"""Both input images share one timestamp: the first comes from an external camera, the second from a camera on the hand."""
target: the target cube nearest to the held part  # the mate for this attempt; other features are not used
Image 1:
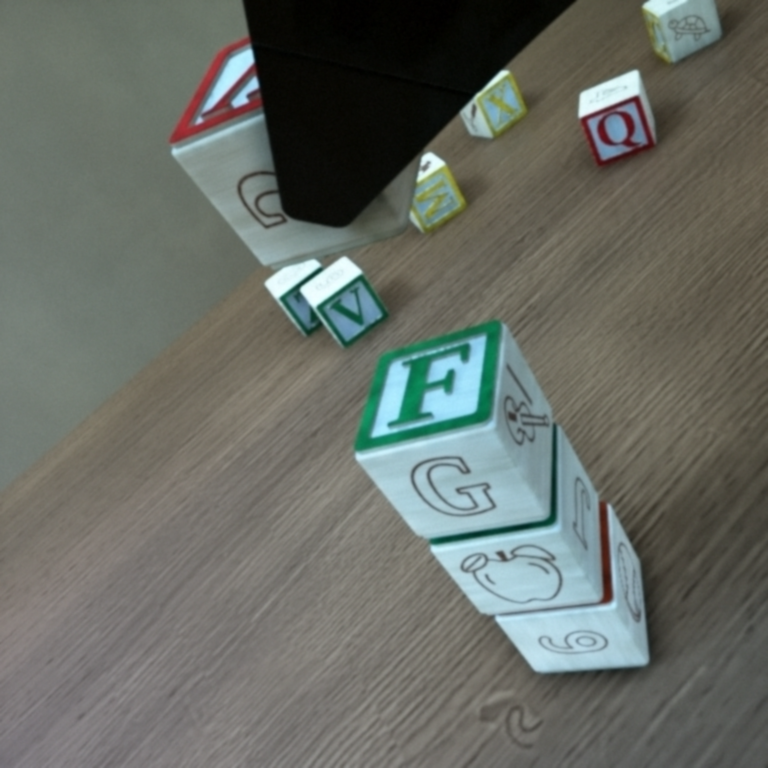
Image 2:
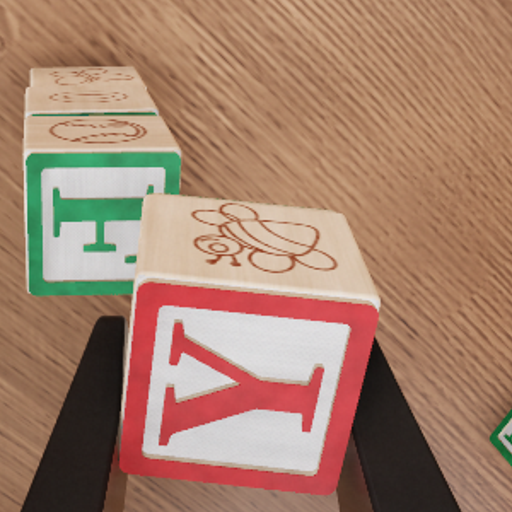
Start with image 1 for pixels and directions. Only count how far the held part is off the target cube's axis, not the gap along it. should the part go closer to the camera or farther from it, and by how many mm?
closer to the camera, 16.1 mm
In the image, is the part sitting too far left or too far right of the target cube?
Right
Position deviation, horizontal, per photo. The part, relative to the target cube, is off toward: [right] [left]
Right
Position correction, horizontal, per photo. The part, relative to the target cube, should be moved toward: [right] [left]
Left
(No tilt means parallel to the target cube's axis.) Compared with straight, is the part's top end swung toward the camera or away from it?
The top end is swung toward the camera.
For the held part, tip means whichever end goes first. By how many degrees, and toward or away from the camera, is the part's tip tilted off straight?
10 degrees, away from the camera.
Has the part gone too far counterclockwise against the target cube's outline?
No
